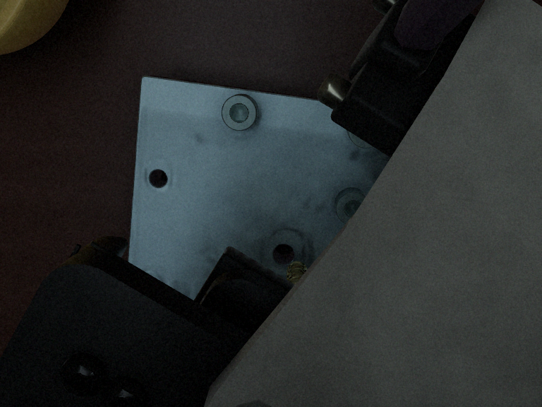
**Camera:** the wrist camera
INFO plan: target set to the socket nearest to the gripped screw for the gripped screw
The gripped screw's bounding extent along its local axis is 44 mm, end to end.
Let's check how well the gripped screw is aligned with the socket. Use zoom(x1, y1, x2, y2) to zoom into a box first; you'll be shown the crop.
zoom(250, 230, 350, 330)
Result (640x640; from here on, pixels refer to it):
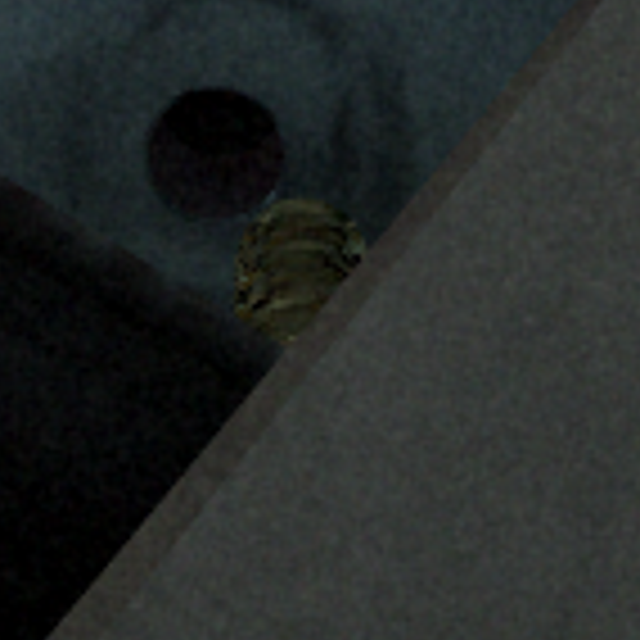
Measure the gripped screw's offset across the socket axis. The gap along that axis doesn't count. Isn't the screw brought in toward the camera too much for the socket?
No
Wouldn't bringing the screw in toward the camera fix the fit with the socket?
Yes
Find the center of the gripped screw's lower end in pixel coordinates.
(307, 250)
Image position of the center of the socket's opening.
(216, 156)
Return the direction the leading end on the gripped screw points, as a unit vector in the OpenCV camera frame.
[0.06, -0.23, 0.97]
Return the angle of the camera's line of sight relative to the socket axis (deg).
19°
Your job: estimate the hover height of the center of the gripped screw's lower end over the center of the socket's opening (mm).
4.0 mm
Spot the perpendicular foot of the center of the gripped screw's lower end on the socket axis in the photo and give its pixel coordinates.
(214, 178)
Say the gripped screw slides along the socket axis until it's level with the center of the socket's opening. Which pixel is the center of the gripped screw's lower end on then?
(307, 227)
